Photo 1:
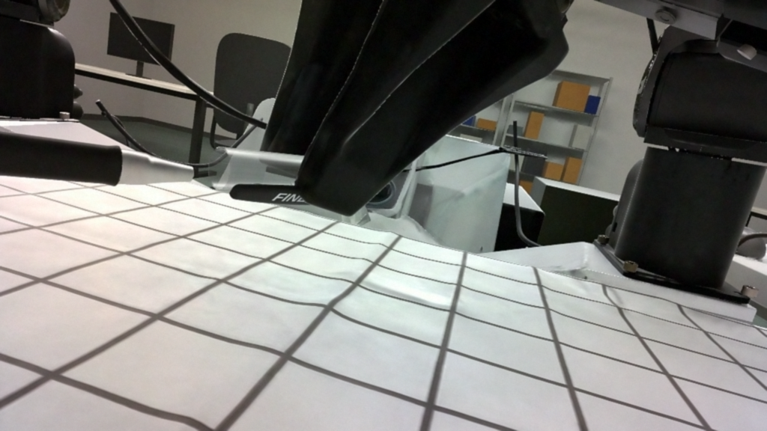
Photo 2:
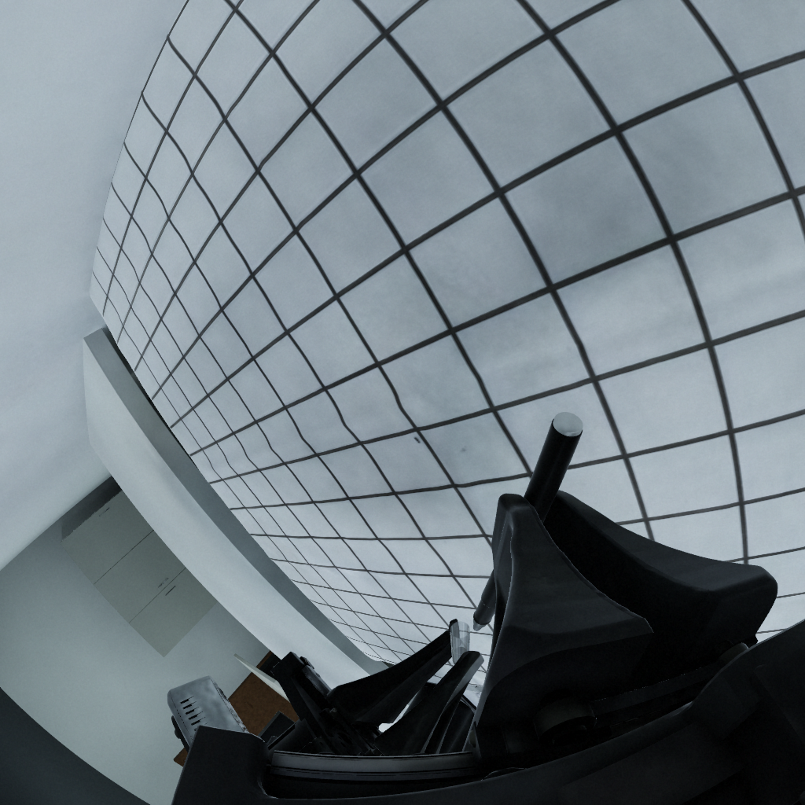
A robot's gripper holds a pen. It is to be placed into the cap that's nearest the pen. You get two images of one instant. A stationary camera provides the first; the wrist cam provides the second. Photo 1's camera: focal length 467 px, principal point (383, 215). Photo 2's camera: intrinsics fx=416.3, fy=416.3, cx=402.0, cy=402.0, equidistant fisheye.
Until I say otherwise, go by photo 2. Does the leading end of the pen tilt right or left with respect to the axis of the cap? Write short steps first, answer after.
Leading end at (476, 628)
50 mm back along its center line: (499, 584)
If it were straight, that would be at (478, 574)
The difference has a component of 20.0 px right
At about 2.57 px/mm, that's 20.0 / 2.57 = 7.8 mm
Its rear end leans asin(7.8 / 50) = 9° that way, so its leading end points left
=> left
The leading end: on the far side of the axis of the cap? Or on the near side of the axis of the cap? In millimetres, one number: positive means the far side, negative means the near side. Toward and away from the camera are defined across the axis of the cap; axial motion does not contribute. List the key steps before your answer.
Photo 2: leading end at (476, 628), cap at (460, 629)
Photo 1: leading end at (192, 174), cap at (219, 168)
Let g be the gap along the axis, d the offset away from photo 2's camera, and s the offset to the right in photo 2
s ≈ 8.0 mm
In photo 2 it looks 0.5 mm out along the axis: 0.43 g + 0.9 d - 0.04 s = 0.5
In photo 1 it looks 5.9 mm out along the axis: 0.87 g - 0.12 d + 0.48 s = 5.9
Solving: g = 2.3 mm, d = -0.2 mm
=> -0.2
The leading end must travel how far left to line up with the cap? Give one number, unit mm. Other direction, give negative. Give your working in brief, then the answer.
Leading end at (476, 628), cap at (460, 629)
Gap along the axis ≈ 2.2 mm
Pushed straight in, it lands at (476, 629)
Its miss has a component of 16.5 px right
Scale that way ≈ 2.05 px/mm
Offset = 16.5 / 2.05 = 8.0 mm
=> 8.0
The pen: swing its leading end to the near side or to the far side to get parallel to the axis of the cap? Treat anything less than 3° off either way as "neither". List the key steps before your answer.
Leading end at (476, 628)
50 mm back along its center line: (499, 584)
If it were straight, that would be at (478, 574)
The difference has a component of 9.6 px to the near side
At about 2.13 px/mm, that's 9.6 / 2.13 = 4.5 mm
Its rear end leans asin(4.5 / 50) = 5° that way, so its leading end points to the far side
=> near side
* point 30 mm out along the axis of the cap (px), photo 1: (62, 158)
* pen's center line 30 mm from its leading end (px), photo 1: (31, 156)
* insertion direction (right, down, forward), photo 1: [0.65, -0.01, 0.76]
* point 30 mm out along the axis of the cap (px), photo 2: (459, 601)
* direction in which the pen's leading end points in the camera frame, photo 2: [-0.03, 0.78, 0.63]
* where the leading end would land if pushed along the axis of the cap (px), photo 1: (201, 174)
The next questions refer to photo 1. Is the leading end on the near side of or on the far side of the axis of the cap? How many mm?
far side, 7.9 mm
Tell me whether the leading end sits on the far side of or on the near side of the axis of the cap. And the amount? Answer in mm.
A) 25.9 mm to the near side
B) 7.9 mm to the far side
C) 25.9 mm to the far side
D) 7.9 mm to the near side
B
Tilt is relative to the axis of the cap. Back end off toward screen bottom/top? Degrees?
Toward screen top, 3°
